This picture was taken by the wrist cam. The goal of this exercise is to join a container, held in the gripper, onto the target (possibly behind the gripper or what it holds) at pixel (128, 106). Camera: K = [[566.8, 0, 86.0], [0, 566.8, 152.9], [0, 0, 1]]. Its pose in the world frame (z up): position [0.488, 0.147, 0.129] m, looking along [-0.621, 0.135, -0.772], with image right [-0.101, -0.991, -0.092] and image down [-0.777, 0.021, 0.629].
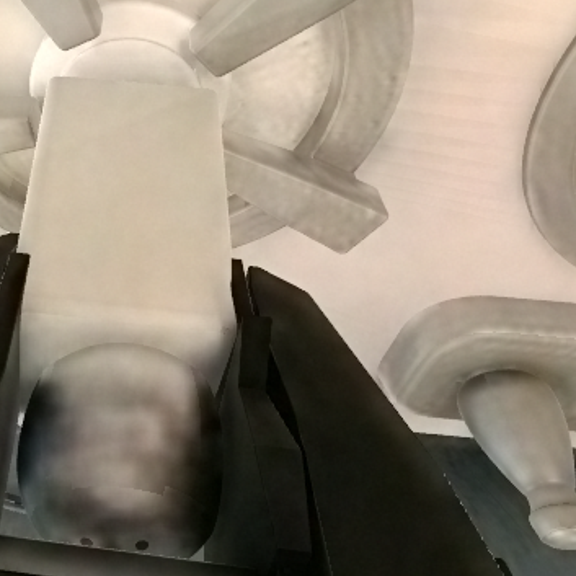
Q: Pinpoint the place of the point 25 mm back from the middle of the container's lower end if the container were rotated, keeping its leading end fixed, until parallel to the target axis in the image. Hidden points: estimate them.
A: (120,235)
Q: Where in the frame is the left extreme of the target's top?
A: (54,102)
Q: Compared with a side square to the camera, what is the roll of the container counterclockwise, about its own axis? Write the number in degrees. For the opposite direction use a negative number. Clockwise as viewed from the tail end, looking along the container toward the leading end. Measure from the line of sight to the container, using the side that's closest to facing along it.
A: -3
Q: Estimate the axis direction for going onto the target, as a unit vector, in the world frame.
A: [0.00, 0.00, -1.00]
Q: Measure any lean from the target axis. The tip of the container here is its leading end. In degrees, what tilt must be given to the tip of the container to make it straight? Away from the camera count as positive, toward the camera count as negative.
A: -4°
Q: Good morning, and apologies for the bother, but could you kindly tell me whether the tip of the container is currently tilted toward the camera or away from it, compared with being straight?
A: Away
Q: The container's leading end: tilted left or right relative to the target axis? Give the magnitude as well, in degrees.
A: 0 degrees
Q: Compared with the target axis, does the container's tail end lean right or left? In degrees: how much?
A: 0 degrees
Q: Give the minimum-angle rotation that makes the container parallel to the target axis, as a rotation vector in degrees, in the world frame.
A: [-1, -4, 0]
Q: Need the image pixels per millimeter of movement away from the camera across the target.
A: 3.4
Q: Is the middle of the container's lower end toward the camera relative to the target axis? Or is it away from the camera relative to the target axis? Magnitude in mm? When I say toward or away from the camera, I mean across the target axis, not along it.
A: 0.6 mm toward
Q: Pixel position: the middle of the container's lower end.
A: (125,151)
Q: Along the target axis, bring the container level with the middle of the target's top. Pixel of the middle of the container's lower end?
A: (128,104)
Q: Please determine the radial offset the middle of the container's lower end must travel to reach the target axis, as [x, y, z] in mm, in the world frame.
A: [-0.6, 0.1, 0.0]
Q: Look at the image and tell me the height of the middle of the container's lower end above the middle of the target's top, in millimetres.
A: 18.2
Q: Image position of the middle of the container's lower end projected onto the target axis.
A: (125,153)
